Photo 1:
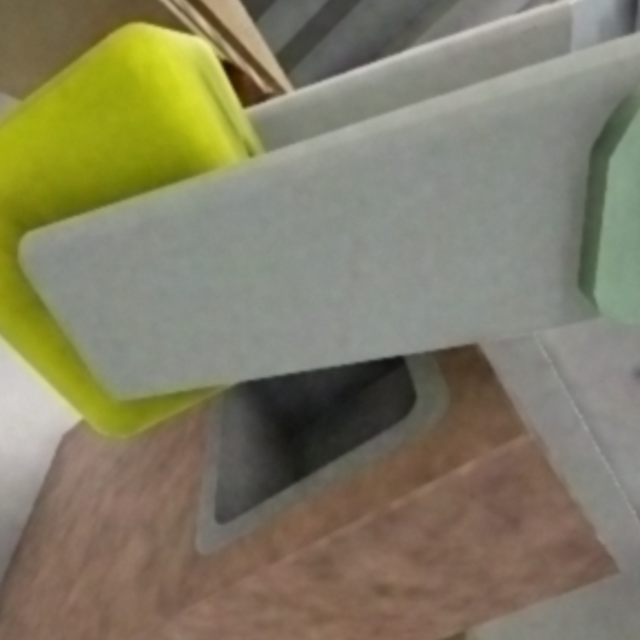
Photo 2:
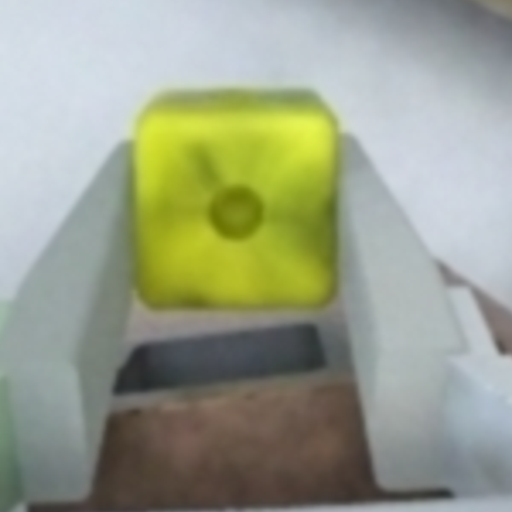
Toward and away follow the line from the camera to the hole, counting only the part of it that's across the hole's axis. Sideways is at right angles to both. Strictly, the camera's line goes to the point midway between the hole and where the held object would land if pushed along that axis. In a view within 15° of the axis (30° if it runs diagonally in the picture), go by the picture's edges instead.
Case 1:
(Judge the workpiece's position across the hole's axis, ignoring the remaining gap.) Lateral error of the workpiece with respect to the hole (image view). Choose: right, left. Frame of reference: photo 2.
Right
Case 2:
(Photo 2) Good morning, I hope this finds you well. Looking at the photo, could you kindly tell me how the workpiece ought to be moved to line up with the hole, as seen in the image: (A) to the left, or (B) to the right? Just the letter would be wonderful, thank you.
A
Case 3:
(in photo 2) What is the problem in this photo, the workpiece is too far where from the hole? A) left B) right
B
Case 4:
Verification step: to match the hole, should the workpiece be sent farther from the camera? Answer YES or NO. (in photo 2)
NO
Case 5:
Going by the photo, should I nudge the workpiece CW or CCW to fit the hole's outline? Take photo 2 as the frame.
Nudge it 2° CW.
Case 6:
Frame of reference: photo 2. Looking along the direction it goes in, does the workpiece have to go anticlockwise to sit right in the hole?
No
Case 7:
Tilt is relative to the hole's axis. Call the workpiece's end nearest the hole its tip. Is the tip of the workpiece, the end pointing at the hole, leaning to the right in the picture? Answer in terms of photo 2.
No
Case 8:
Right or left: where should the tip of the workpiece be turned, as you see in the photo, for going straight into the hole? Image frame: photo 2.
right
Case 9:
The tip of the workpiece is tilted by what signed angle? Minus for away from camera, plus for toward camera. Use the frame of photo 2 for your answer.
-11°
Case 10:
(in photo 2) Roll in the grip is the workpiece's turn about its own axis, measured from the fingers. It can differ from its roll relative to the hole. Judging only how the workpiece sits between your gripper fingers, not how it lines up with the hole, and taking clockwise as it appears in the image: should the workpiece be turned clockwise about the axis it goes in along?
Yes
